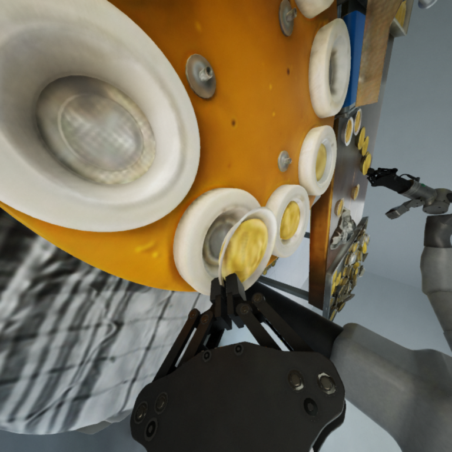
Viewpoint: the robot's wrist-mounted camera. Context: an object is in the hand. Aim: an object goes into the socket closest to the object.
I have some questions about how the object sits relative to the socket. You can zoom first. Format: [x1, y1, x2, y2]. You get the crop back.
[130, 140, 300, 310]
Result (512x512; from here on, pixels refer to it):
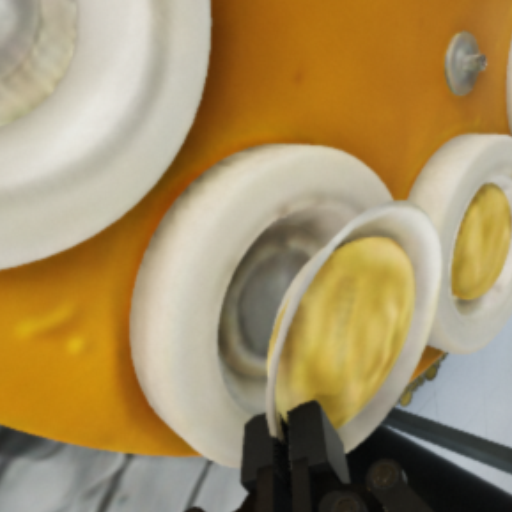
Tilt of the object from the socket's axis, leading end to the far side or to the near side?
near side
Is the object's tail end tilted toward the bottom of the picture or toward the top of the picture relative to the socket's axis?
down
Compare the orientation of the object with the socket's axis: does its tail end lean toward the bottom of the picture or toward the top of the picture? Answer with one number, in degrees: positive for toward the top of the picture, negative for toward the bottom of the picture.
-4
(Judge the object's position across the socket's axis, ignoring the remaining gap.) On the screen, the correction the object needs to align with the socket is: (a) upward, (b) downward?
(b) downward
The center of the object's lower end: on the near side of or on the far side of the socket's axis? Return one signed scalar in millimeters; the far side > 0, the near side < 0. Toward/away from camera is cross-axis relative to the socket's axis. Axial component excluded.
-6.6
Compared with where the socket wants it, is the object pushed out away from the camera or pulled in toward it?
Pulled in
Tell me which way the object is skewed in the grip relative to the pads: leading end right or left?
left
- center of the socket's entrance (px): [310, 314]
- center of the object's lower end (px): [328, 317]
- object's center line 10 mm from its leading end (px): [356, 331]
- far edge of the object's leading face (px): [367, 332]
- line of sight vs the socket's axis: 50°
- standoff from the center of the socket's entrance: 12.6 mm
